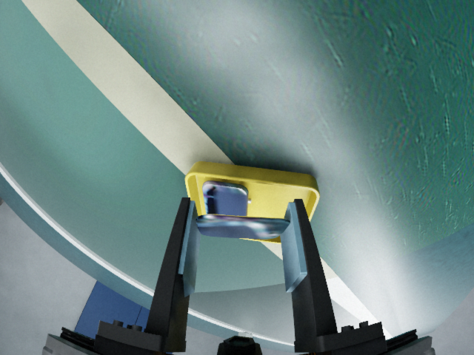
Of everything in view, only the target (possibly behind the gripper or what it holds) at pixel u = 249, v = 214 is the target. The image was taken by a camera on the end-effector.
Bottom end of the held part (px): (241, 226)
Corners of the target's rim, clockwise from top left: (186, 173), (319, 190), (297, 244), (197, 230)
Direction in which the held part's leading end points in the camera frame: [0.03, -0.87, 0.49]
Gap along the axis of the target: 35.3 mm
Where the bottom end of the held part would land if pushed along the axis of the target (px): (250, 182)

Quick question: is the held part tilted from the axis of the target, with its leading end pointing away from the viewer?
No

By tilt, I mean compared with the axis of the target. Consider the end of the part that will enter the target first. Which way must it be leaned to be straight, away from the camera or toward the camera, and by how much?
Away from the camera, 19°

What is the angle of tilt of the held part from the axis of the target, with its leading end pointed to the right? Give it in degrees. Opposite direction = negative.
-10

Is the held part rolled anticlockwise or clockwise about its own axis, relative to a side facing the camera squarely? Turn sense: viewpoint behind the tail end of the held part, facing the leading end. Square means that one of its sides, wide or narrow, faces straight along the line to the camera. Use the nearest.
Clockwise

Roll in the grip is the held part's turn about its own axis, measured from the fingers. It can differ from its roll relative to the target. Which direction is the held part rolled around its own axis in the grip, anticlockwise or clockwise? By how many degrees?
6° clockwise

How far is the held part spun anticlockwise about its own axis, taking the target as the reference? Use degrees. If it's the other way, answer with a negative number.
-7

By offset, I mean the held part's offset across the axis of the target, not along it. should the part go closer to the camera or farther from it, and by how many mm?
farther from the camera, 32.5 mm

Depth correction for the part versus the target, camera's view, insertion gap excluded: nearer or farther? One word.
farther
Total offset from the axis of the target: 32.6 mm
